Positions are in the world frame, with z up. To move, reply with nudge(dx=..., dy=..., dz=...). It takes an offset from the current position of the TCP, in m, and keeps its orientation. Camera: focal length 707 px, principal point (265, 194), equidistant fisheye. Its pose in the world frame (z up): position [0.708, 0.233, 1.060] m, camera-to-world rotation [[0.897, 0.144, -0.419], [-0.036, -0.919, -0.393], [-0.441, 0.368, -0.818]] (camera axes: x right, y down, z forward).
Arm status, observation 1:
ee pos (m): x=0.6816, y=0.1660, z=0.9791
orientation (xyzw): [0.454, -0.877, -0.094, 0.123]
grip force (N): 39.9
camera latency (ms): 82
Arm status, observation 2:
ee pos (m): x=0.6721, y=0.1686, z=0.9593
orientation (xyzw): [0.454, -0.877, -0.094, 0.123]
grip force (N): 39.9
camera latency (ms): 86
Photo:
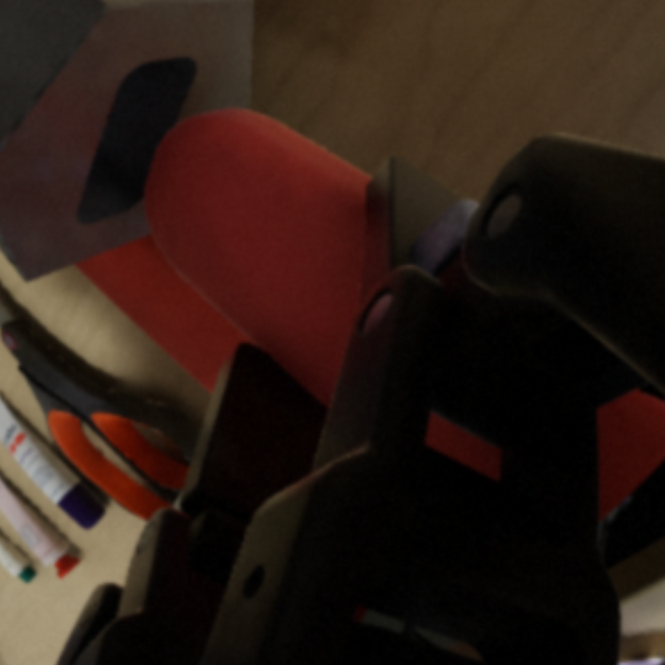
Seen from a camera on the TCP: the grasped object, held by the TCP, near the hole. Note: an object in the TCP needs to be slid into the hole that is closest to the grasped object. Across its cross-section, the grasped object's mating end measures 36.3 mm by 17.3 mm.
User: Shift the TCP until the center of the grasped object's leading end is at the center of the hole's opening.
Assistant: nudge(dx=-0.0022, dy=0.0058, dz=0.0088)

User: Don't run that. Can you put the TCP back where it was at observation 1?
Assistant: nudge(dx=0.0095, dy=-0.0026, dz=0.0198)

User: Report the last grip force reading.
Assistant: 39.9 N
